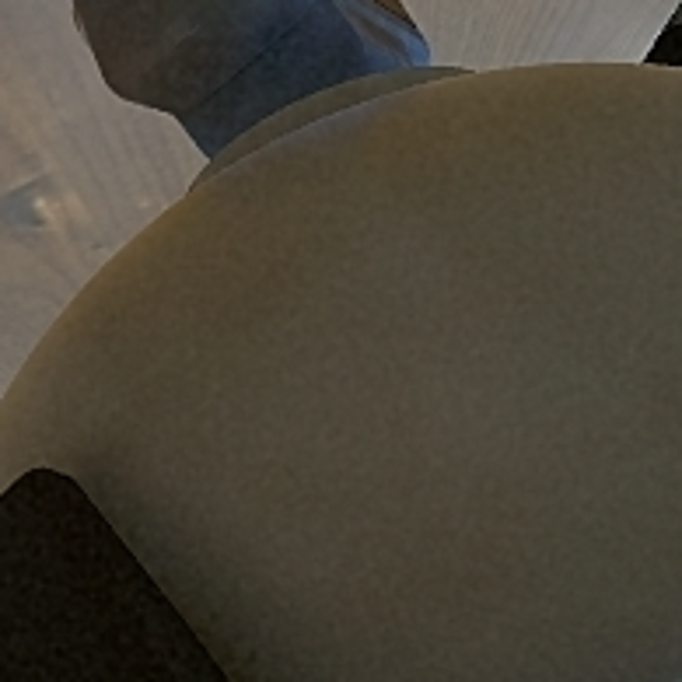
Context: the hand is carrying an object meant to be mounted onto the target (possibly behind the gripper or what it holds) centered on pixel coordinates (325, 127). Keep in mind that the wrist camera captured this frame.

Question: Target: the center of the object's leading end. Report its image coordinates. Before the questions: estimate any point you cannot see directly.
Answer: (348, 174)
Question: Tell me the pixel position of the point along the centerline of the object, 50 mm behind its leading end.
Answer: (488, 508)
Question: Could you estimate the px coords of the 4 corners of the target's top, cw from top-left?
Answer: (220, 171), (363, 55), (423, 86), (293, 186)
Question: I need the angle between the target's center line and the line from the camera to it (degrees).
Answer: 66 deg
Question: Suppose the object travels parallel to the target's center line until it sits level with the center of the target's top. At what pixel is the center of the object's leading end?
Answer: (324, 133)
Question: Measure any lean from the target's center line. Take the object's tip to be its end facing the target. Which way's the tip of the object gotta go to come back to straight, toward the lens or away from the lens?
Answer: Toward
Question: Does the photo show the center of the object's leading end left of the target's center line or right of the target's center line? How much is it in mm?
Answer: Left, 1 mm
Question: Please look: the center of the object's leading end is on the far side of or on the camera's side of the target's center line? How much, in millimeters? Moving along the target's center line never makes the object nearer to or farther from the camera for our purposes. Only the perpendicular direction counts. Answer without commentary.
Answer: Far side, 2 mm
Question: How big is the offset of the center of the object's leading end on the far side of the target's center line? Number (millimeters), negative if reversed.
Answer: 2
